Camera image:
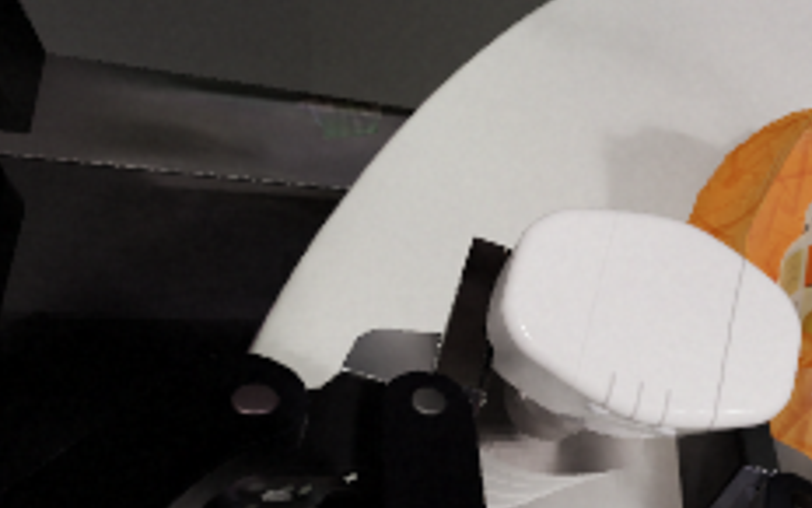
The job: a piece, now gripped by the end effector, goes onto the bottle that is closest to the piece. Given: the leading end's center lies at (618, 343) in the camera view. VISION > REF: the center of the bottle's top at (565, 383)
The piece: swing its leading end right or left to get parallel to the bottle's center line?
Left
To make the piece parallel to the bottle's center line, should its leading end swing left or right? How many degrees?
Left, 3 degrees
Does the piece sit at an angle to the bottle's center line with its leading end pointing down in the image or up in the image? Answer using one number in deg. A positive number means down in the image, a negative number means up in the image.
-7
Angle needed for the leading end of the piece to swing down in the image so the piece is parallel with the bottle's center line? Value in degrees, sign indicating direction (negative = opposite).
7
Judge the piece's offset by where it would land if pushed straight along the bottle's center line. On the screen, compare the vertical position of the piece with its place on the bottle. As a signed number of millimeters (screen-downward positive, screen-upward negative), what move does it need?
+3 mm
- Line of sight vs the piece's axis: 22 degrees
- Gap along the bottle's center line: 17 mm
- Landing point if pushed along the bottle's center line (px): (583, 370)
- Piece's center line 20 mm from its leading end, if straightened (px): (671, 303)
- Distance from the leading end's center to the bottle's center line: 5 mm
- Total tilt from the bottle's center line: 8 degrees
